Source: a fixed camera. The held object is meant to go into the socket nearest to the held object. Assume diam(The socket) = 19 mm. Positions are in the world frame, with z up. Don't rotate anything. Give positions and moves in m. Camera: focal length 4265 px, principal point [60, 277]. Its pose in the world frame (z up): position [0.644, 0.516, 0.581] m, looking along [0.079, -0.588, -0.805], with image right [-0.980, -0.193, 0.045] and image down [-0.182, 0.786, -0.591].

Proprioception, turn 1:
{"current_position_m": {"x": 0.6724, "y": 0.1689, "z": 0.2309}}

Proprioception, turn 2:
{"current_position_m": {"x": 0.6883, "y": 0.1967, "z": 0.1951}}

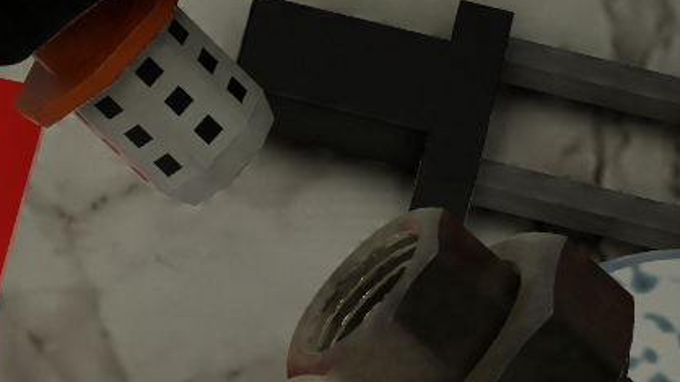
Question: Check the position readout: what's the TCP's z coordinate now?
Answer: 0.1951

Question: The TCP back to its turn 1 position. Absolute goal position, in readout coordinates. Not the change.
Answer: {"x": 0.6724, "y": 0.1689, "z": 0.2309}

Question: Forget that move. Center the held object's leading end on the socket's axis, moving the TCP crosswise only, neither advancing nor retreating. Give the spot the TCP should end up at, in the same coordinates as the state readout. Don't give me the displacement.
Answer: {"x": 0.6886, "y": 0.1983, "z": 0.1953}

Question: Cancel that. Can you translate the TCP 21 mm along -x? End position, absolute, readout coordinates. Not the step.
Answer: {"x": 0.6673, "y": 0.1967, "z": 0.1951}
